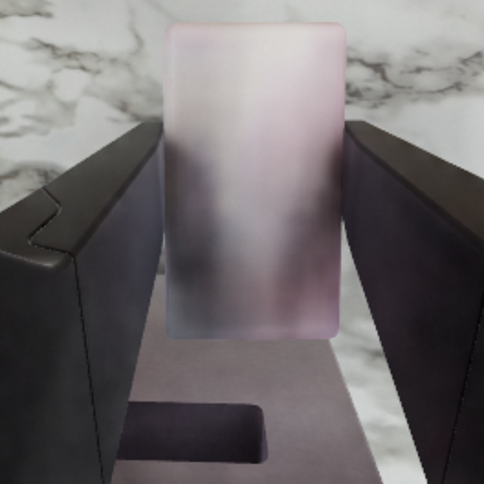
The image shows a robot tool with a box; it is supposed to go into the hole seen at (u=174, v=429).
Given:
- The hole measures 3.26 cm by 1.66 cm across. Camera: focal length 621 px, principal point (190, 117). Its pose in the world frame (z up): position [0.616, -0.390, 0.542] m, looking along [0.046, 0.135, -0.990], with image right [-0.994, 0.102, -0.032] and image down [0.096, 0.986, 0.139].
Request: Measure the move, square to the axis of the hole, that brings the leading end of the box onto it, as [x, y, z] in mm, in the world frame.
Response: [13.2, -1.4, 3.5]
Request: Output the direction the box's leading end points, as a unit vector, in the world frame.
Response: [0.10, 0.99, 0.03]
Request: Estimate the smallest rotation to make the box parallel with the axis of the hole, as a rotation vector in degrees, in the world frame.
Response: [-2, 0, 0]
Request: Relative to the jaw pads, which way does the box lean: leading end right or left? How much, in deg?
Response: Left, 1°
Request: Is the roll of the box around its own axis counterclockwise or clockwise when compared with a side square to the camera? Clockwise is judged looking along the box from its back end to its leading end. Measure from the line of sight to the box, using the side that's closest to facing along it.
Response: Counterclockwise
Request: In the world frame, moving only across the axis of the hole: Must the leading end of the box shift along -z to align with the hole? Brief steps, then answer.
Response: Move right ≈ -13.3 mm, along [-0.99, 0.10, 0.01]
Move to the far side ≈ -3.6 mm, along [-0.01, 0.00, -1.00]
z: -13.3 × 0.01 + -3.6 × -1.0 = 3.5 mm
=> No
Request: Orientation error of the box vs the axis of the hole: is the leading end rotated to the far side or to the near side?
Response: Near side
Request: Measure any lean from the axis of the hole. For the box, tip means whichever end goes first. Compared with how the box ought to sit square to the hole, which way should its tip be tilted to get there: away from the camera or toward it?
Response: Away from the camera
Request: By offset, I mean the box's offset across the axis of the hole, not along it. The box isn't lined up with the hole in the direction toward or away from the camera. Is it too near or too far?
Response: Too far
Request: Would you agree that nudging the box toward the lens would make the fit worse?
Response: No
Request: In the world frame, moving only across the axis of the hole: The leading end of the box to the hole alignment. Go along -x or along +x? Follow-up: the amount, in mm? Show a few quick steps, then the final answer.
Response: Move right ≈ -13.3 mm, along [-0.99, 0.10, 0.01]
Move to the far side ≈ -3.6 mm, along [-0.01, 0.00, -1.00]
x: -13.3 × -0.99 + -3.6 × -0.01 = 13.2 mm
=> +x, 13.2 mm
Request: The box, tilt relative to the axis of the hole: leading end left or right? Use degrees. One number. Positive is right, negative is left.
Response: 0
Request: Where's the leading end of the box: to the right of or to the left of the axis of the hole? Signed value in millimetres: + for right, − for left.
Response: 13.3
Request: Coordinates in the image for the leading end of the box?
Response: (249, 325)
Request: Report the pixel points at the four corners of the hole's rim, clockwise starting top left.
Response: (93, 400), (262, 404), (269, 464), (74, 458)
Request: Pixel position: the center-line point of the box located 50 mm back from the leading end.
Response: (251, 47)
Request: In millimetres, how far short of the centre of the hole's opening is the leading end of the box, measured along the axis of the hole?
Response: 18.4 mm
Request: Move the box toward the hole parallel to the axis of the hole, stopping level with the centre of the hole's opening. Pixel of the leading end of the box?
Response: (247, 419)
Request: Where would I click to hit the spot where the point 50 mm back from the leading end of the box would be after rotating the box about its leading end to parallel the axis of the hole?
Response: (254, 47)
